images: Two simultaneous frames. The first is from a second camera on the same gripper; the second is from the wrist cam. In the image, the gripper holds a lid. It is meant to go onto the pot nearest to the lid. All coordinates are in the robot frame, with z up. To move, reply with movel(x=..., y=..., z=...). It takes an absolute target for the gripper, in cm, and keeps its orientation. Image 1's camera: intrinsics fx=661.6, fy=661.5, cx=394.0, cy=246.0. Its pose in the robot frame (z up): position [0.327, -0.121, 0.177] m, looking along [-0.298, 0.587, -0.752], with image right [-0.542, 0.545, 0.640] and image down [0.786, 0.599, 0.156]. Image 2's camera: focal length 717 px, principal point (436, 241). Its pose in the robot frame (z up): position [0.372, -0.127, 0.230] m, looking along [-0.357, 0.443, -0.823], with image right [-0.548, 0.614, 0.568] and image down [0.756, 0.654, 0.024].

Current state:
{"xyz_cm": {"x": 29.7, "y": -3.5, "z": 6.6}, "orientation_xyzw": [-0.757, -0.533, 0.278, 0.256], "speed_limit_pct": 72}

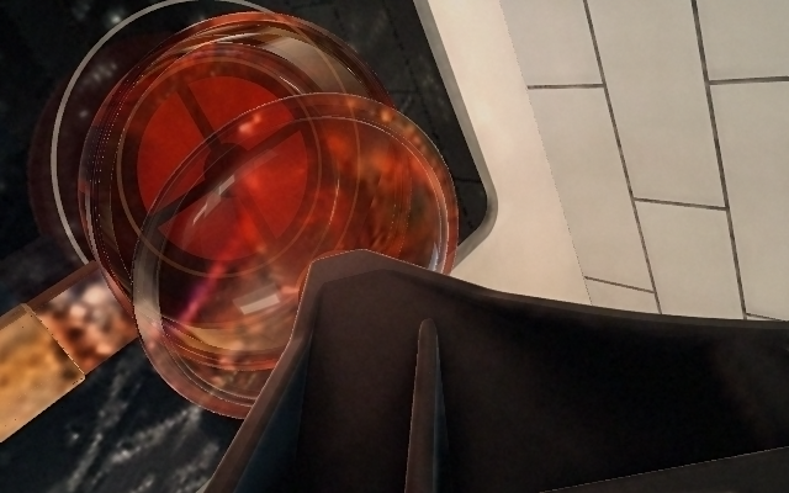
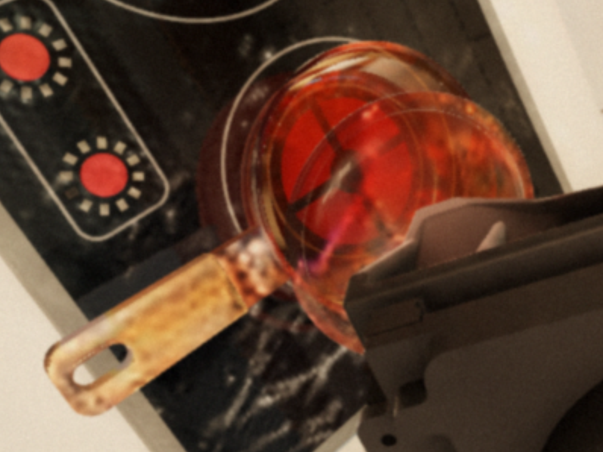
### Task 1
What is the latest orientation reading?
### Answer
[-0.757, -0.533, 0.278, 0.256]
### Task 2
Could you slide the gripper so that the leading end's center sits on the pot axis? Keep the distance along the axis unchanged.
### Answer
movel(x=28.7, y=-4.7, z=6.6)
